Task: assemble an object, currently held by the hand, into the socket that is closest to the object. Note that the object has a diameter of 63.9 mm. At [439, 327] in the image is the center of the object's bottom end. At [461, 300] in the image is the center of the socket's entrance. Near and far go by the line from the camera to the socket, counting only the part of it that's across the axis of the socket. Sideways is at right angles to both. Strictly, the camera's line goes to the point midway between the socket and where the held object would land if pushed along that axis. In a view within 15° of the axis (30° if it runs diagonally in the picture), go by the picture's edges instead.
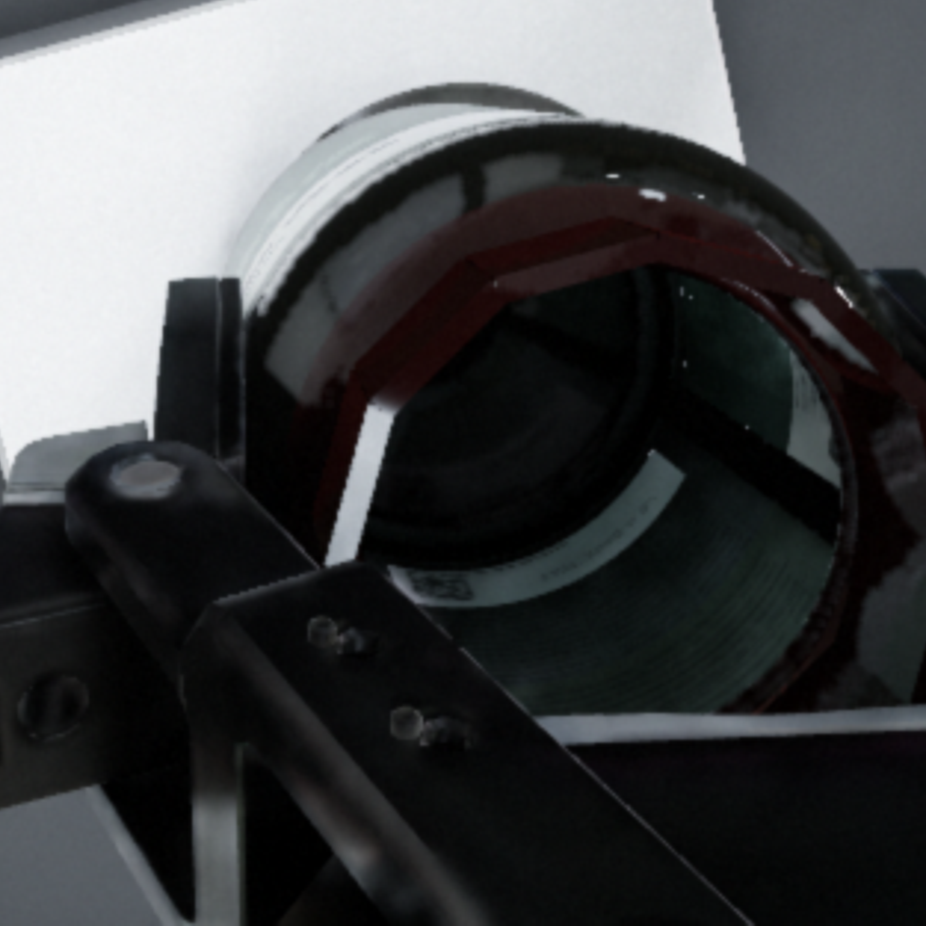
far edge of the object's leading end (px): [539, 510]
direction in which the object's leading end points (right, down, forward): [-0.05, -0.06, 1.00]
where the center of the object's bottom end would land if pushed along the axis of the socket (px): [431, 313]
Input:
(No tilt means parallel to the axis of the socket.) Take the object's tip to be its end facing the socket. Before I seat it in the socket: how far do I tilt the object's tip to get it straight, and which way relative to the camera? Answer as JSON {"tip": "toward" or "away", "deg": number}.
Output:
{"tip": "toward", "deg": 8}
